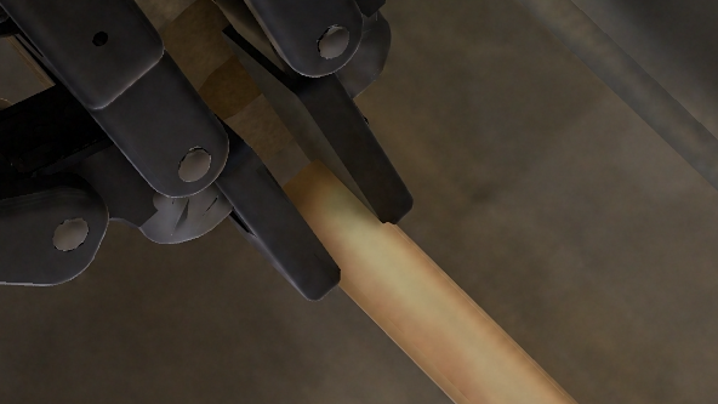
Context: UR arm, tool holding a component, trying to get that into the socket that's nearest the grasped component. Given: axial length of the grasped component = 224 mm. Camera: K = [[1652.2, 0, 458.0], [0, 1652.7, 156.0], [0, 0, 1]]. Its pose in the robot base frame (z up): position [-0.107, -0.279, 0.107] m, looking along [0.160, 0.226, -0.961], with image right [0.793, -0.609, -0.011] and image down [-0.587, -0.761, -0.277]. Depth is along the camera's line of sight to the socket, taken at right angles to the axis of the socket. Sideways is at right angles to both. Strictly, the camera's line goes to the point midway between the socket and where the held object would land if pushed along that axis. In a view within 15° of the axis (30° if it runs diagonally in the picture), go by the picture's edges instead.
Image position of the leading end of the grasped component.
(298, 185)
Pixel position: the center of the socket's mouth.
(238, 82)
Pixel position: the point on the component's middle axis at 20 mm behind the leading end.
(382, 273)
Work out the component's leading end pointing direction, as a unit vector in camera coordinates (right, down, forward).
[-0.68, -0.68, 0.27]
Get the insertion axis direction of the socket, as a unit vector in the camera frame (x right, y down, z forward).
[-0.64, -0.57, 0.51]
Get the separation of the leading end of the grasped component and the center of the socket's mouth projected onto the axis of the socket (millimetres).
17.8
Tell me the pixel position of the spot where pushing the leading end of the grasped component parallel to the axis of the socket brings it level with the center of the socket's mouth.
(234, 122)
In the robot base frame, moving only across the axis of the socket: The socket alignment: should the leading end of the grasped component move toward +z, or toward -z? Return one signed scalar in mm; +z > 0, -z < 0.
+7.0
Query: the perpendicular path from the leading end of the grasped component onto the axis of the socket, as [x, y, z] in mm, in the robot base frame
[3.9, 2.8, 7.0]
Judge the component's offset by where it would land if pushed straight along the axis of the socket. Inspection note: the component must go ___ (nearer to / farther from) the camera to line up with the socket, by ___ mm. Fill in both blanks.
Nearer to, 6.8 mm
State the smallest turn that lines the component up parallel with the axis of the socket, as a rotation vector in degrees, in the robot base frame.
[-15, -2, 0]
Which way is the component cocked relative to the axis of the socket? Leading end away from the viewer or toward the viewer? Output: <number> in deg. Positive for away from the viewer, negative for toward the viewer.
-15
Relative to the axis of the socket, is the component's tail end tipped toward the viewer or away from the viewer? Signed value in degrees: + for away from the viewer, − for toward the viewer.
+15
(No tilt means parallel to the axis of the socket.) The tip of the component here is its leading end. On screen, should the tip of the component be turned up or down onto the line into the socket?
down
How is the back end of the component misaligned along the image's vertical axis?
Tilted down
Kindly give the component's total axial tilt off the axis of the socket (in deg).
15
